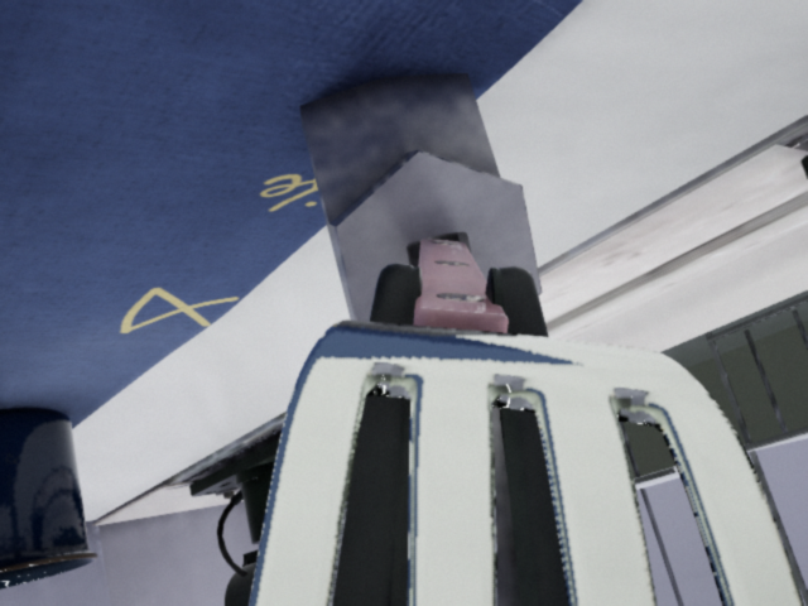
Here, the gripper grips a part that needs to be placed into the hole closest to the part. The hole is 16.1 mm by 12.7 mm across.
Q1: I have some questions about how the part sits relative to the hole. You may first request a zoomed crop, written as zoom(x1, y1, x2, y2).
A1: zoom(370, 200, 500, 330)
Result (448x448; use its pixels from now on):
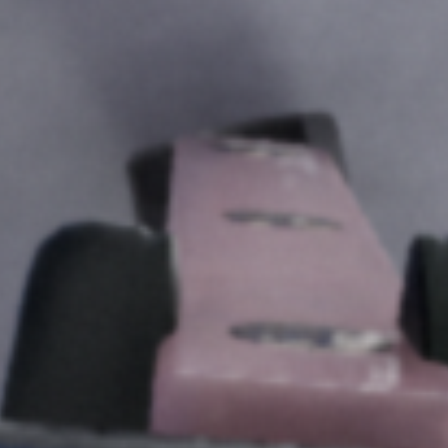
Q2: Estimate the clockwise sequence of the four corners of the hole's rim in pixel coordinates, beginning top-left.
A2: (121, 149), (332, 102), (366, 269), (157, 317)
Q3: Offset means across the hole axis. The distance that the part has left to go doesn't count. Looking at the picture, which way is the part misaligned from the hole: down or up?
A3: Up
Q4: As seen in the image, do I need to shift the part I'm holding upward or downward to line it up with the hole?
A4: downward
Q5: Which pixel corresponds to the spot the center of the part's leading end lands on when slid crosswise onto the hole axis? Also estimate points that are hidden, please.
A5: (245, 210)
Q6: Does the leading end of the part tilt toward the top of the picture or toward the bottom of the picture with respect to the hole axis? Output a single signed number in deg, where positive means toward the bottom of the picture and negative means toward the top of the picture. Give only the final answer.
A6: -1
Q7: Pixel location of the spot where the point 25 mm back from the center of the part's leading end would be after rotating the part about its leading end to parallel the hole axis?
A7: (320, 213)
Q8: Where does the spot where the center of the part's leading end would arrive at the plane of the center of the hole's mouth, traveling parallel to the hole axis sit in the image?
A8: (247, 188)
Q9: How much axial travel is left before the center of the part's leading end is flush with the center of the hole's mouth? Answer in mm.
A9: Hard to tell when looking along the axis: probably 0 to 16 mm. A side view would settle it.
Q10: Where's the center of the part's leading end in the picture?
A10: (247, 188)
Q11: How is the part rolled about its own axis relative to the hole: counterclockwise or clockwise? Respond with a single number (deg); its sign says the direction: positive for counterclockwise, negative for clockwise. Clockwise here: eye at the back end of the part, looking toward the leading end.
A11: -17
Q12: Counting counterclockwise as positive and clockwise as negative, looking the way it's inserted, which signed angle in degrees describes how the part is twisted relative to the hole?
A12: -17°
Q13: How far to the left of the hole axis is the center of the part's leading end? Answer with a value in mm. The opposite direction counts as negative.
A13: 0
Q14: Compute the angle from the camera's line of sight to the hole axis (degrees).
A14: 12
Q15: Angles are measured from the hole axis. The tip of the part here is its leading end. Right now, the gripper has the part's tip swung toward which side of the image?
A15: Right
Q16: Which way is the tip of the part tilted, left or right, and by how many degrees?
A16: Right, 10 degrees
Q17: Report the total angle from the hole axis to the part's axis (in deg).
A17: 10
